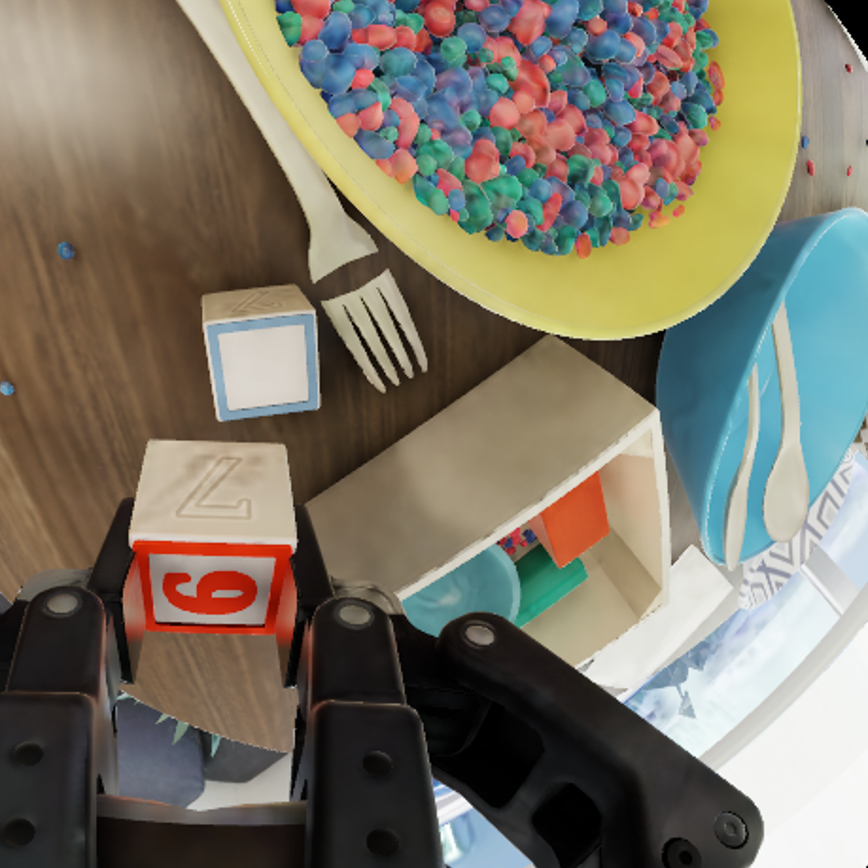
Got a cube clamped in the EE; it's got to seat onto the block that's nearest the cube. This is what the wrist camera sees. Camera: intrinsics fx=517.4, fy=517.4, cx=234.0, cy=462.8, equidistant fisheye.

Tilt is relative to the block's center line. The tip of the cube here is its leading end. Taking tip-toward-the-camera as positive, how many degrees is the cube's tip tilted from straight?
5 degrees

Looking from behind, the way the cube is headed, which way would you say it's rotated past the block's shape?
Clockwise.

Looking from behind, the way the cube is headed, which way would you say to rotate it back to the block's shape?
Counterclockwise.

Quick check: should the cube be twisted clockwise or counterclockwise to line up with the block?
counterclockwise

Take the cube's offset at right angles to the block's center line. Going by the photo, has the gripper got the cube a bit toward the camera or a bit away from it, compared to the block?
A bit away from the camera, 15.4 mm.

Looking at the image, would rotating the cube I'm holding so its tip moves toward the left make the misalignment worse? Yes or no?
No

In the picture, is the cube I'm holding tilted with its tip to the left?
No

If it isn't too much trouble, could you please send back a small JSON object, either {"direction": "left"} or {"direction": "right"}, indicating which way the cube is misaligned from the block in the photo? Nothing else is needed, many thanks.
{"direction": "left"}
